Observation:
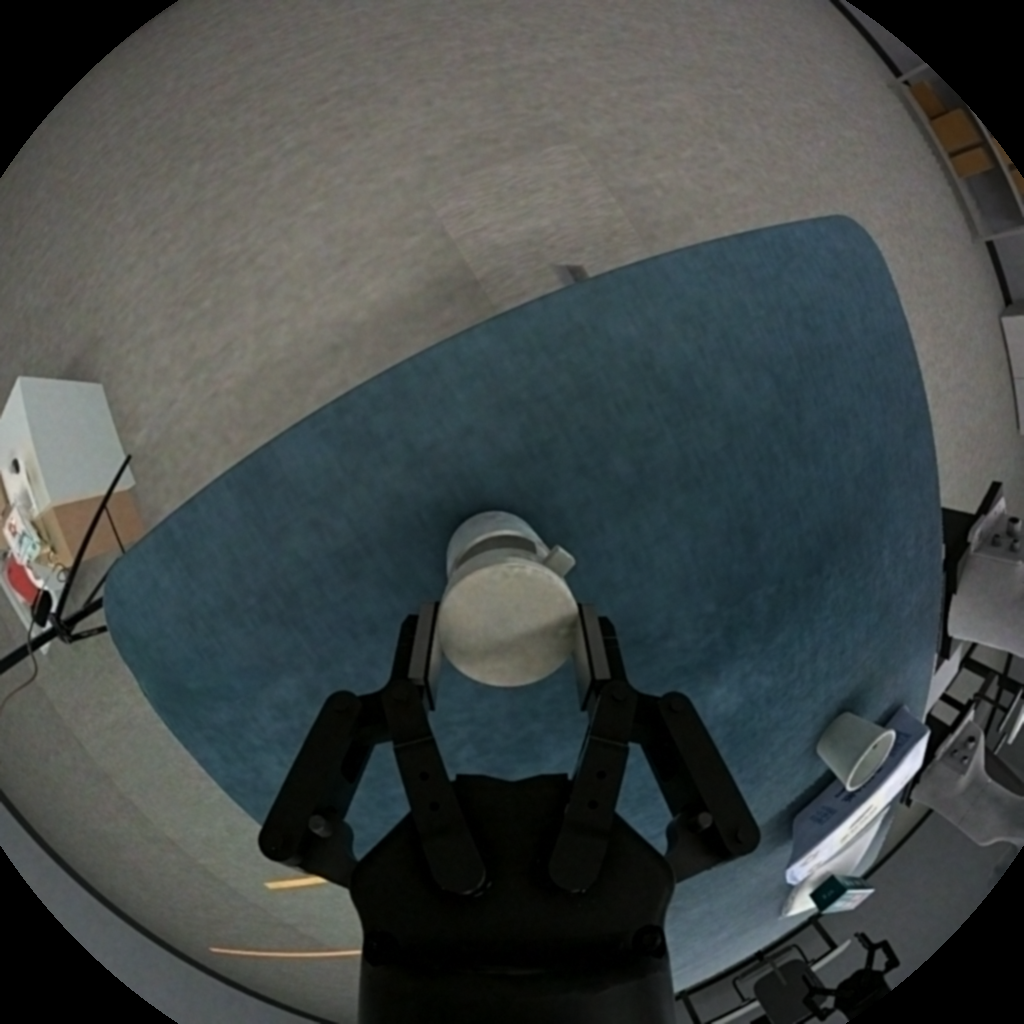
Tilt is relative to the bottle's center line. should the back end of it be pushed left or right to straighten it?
right
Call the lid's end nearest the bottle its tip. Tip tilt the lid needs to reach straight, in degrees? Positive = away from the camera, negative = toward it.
+2°
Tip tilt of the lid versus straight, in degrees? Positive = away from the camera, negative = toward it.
-2°
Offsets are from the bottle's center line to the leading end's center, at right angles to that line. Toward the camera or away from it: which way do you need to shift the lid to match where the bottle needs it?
Toward
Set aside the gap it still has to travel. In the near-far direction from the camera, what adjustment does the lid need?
Move it nearer the camera.
